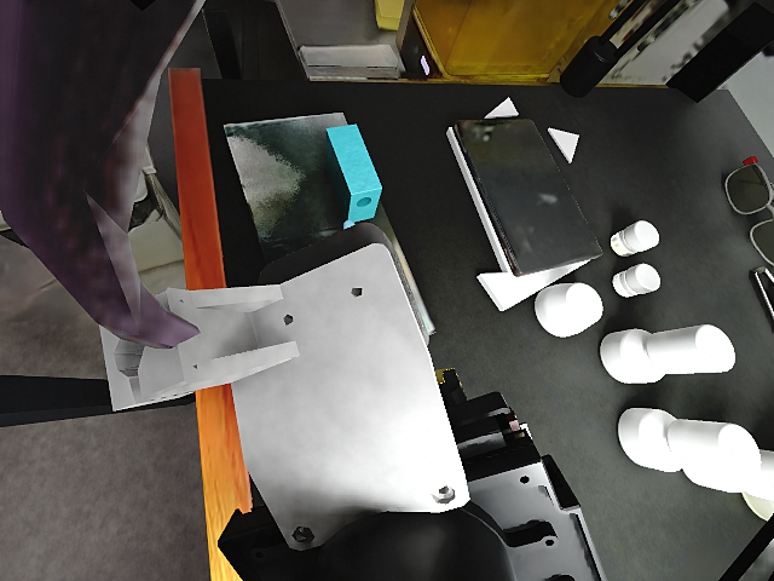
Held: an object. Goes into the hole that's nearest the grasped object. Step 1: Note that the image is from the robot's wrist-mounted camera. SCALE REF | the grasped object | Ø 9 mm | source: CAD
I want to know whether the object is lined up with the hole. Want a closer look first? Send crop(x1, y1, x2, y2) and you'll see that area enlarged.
crop(280, 150, 410, 280)
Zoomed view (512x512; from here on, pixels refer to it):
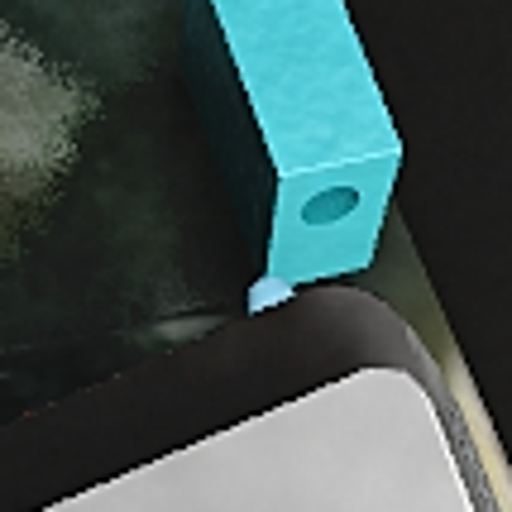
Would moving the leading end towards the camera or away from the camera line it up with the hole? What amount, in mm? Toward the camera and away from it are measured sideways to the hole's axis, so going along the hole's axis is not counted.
Towards, 1.7 mm
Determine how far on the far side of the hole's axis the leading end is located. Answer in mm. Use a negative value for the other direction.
1.7
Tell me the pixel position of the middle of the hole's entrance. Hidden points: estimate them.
(330, 205)
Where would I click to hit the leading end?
(266, 288)
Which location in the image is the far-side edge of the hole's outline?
(334, 220)
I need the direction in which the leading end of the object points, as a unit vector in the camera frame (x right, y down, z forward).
[-0.35, -0.92, 0.19]
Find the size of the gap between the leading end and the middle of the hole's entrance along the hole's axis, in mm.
9.2 mm
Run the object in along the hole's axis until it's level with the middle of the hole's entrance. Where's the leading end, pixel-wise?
(249, 241)
